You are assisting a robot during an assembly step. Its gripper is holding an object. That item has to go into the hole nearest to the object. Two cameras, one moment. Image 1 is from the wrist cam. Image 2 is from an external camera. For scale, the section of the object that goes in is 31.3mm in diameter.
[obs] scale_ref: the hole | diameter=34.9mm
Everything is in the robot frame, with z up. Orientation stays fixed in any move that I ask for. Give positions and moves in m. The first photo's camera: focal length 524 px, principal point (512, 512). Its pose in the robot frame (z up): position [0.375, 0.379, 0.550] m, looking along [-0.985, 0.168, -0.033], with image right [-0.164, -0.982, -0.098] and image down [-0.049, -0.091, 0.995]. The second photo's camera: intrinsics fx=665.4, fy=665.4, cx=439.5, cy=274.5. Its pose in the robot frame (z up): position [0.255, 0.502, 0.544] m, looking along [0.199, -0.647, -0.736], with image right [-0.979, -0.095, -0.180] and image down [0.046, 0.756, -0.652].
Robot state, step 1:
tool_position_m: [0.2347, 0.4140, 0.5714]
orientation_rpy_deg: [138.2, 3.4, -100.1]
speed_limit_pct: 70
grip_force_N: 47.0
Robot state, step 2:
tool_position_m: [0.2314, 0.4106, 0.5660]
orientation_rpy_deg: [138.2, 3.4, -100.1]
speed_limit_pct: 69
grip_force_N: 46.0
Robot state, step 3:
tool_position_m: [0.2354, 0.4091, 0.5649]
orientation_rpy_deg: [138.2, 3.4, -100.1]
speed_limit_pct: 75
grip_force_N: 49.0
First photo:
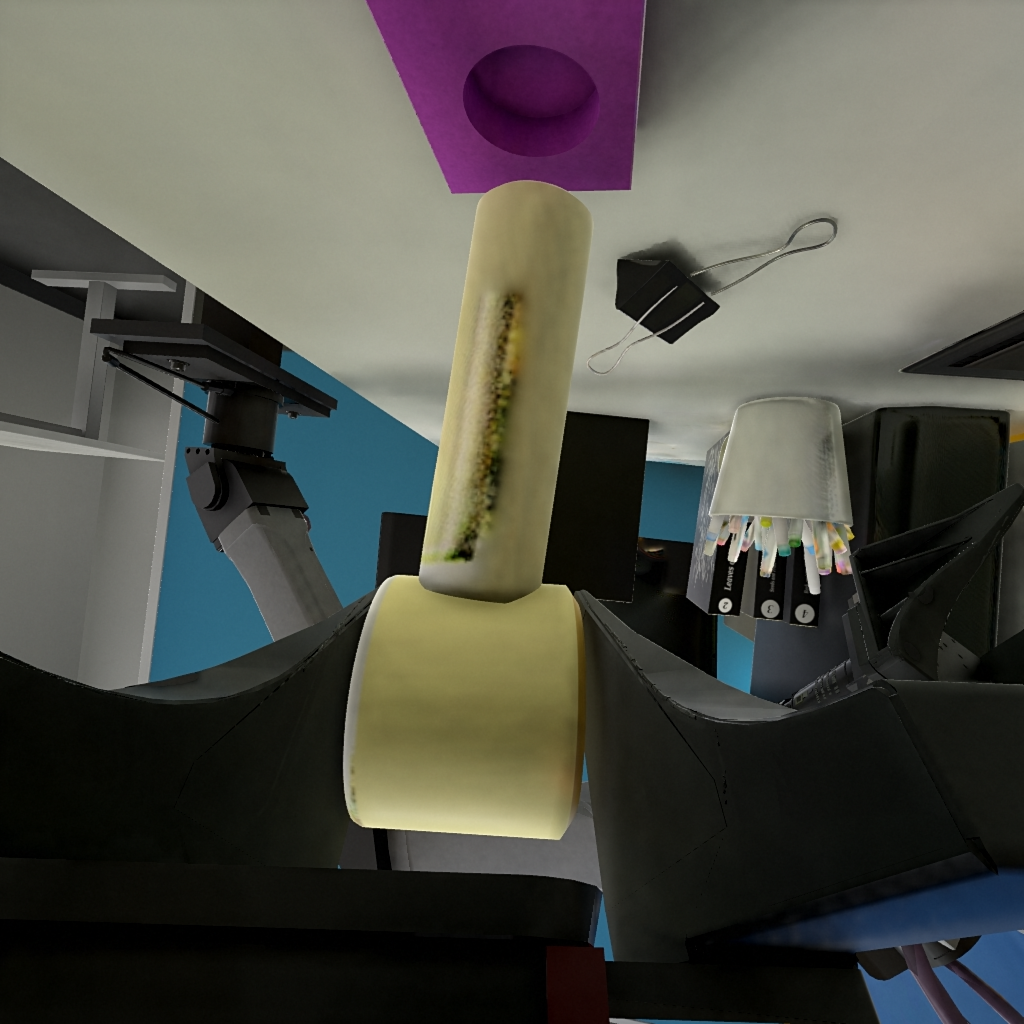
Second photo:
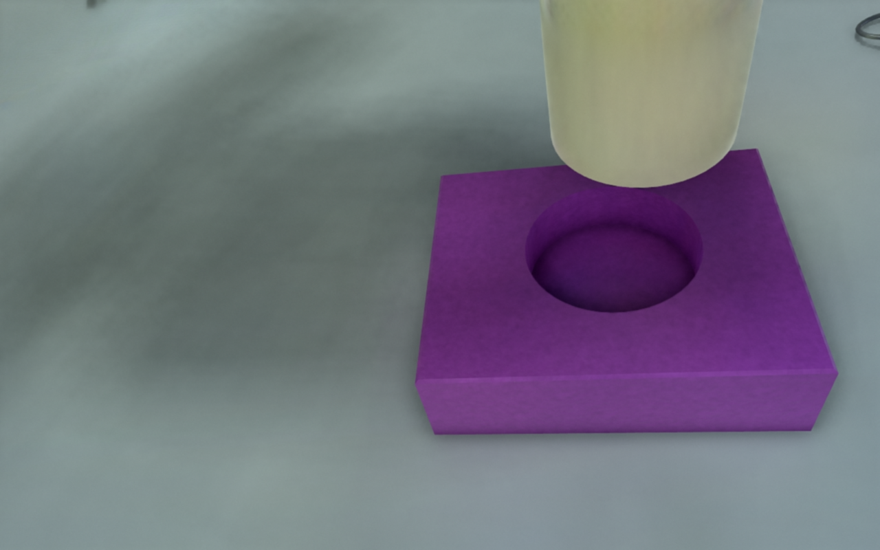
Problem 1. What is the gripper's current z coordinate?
0.5649 m

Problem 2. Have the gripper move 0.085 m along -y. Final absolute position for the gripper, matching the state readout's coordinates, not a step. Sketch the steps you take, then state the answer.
Now at [0.2354, 0.4091, 0.5649]
Move by [0.0000, -0.0850, 0.0000]
x: 0.2354 + 0.0000 = 0.2354
y: 0.4091 - 0.0850 = 0.3241
z: 0.5649 + 0.0000 = 0.5649
Answer: [0.2354, 0.3241, 0.5649]

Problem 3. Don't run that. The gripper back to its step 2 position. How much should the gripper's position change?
[-0.0040, 0.0015, 0.0011]

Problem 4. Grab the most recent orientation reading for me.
[138.2, 3.4, -100.1]

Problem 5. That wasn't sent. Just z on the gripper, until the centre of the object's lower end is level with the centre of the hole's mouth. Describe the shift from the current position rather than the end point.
[0.0000, 0.0000, -0.0244]
